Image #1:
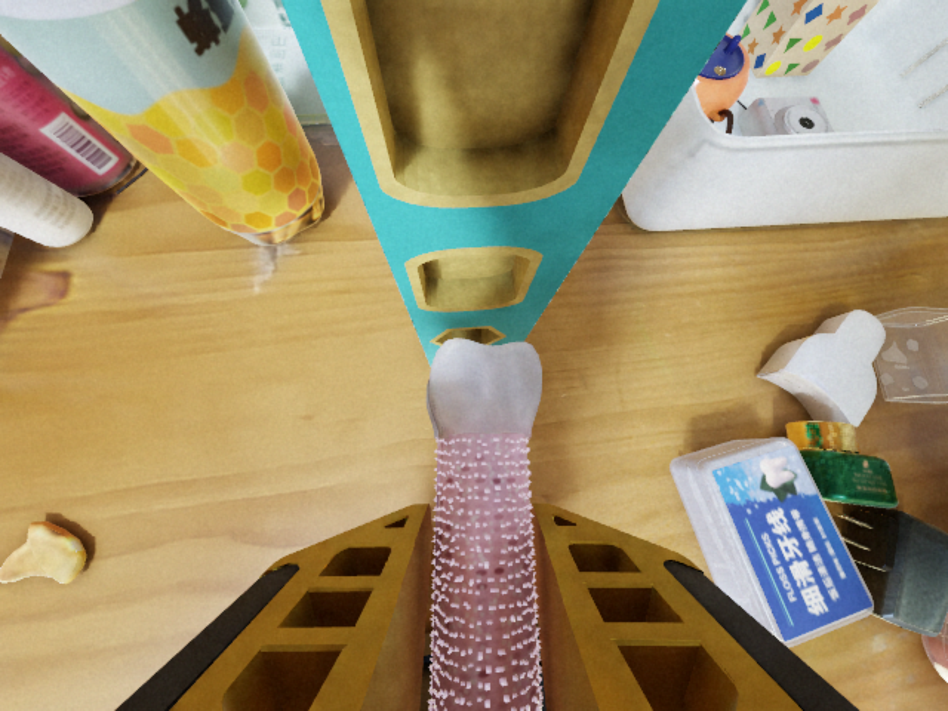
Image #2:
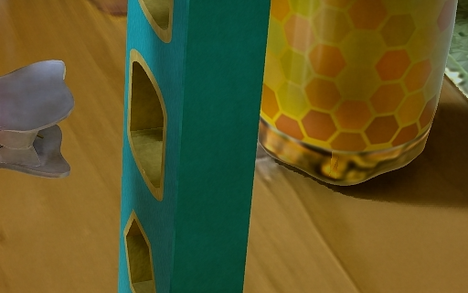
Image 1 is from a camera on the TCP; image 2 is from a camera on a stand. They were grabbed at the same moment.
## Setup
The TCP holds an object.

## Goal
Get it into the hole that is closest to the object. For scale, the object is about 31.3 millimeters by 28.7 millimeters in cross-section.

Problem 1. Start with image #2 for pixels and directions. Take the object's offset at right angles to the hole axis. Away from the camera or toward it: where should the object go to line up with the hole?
Away from it
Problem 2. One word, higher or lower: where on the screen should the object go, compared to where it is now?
lower
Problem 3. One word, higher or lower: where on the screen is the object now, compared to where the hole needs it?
higher
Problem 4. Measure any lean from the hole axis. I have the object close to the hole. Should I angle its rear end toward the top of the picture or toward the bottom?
Bottom
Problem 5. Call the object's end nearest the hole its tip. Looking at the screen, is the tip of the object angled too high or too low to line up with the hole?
Too low
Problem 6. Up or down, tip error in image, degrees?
Down 3°
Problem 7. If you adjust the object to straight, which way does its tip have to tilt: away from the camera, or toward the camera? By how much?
Away from the camera, 3 degrees
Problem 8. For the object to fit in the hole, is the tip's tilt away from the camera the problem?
No
